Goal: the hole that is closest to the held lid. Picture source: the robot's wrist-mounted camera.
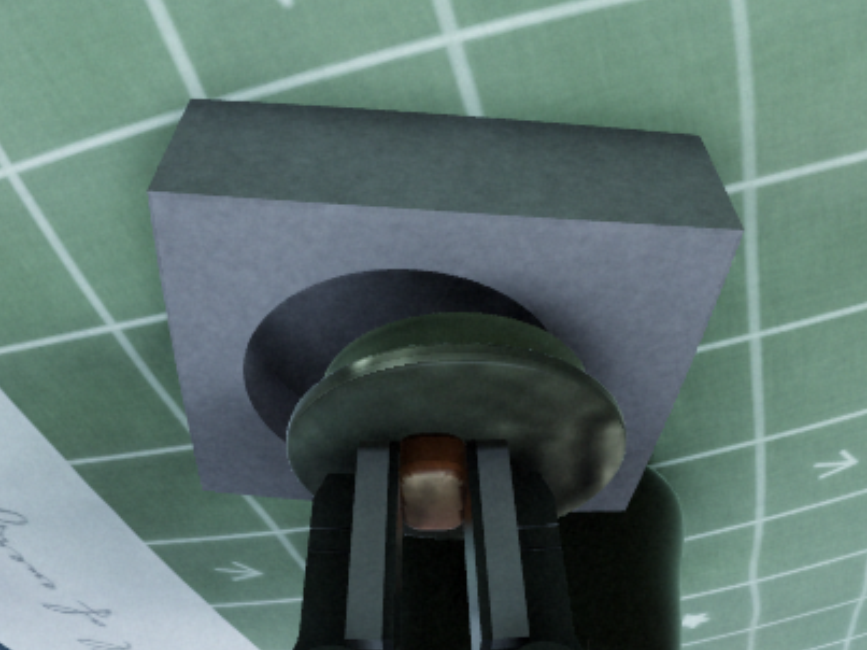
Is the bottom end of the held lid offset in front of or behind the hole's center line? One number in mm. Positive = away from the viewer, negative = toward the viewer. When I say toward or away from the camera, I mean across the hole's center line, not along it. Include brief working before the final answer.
Leading end at (455, 399), hole at (402, 389)
Gap along the axis ≈ 3.5 mm
Pushed straight in, it lands at (454, 385)
Its miss has a component of 4.4 px toward the viewer
Scale that way ≈ 3.46 px/mm
Offset = 4.4 / 3.46 = 1.3 mm
Answer: -1.3
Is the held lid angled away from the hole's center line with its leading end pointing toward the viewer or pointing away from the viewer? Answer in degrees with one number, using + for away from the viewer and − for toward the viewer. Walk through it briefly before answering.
Leading end at (455, 399)
20 mm back along its center line: (457, 493)
If it were straight, that would be at (457, 489)
The difference has a component of 4.2 px away from the viewer
At about 3.22 px/mm, that's 4.2 / 3.22 = 1.3 mm
Its rear end leans asin(1.3 / 20) = 4° that way, so its leading end points toward the viewer
Answer: -4
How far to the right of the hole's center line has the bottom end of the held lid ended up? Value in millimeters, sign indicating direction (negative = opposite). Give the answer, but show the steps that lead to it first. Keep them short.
Leading end at (455, 399), hole at (402, 389)
Gap along the axis ≈ 3.5 mm
Pushed straight in, it lands at (454, 385)
Its miss has a component of 52.1 px to the right
Scale that way ≈ 5.35 px/mm
Offset = 52.1 / 5.35 = 9.7 mm
Answer: +9.7
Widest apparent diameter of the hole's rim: 320 px
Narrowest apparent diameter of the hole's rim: 209 px
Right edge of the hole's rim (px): (562, 388)
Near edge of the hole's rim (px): (399, 268)
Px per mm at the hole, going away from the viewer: 3.4
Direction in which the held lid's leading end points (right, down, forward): [0.00, -0.64, 0.77]
